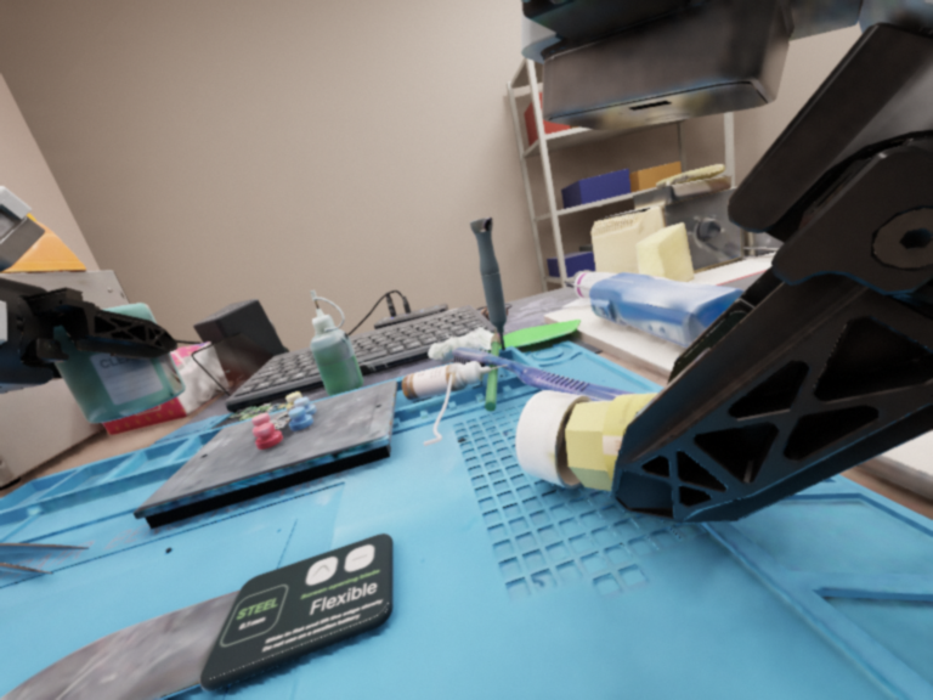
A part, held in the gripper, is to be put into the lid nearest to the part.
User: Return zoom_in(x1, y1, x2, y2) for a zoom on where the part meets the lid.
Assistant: zoom_in(500, 400, 670, 570)
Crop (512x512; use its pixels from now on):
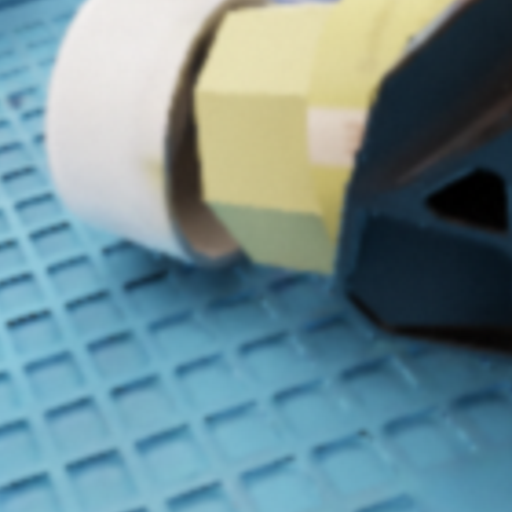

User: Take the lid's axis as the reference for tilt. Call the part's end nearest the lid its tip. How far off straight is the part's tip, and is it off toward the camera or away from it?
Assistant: 7°, away from the camera

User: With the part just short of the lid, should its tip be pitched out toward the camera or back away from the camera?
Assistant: Out toward the camera

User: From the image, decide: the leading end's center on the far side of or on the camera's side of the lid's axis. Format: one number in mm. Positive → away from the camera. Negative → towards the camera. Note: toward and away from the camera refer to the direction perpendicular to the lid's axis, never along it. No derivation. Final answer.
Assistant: -3

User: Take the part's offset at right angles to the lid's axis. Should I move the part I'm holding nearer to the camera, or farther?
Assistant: I should move it farther.
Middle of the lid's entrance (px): (237,126)
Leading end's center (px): (267,128)
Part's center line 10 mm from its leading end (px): (347,132)
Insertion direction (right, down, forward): [-0.71, -0.06, 0.71]
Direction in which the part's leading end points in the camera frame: [-0.65, 0.14, 0.75]
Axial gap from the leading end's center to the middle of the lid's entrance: 5 mm
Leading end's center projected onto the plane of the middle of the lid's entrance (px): (227,118)
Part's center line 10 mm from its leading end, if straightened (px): (351,149)
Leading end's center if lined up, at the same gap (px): (276,136)
